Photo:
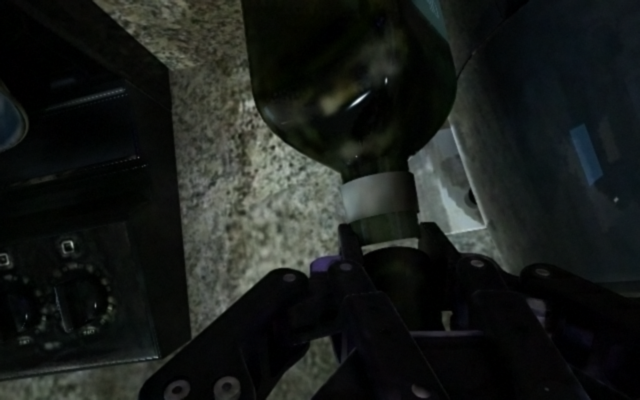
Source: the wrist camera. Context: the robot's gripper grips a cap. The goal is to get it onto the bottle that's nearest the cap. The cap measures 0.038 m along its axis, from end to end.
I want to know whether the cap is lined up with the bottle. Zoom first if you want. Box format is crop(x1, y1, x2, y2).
crop(290, 190, 430, 330)
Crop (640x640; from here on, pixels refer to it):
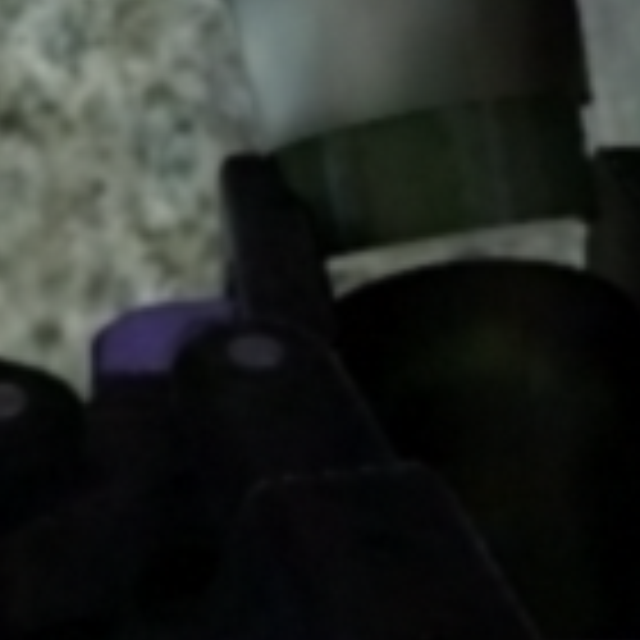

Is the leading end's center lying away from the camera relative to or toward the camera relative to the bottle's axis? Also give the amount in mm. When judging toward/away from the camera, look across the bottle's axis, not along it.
Hard to tell from this view: somewhere between 15.0 mm toward and 15.0 mm away. A closer look or another angle would help.

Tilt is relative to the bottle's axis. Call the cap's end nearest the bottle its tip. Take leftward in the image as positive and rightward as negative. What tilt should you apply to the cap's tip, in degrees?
2°

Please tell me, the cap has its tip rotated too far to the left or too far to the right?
Too far to the right.

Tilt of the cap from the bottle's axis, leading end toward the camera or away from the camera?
away

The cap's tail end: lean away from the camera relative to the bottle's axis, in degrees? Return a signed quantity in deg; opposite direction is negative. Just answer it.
-27
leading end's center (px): (466, 345)
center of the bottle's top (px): (448, 244)
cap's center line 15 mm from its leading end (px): (490, 505)
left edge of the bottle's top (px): (299, 270)
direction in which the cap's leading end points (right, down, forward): [-0.02, -0.79, 0.61]
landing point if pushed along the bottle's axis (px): (446, 245)
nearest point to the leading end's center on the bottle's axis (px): (468, 345)
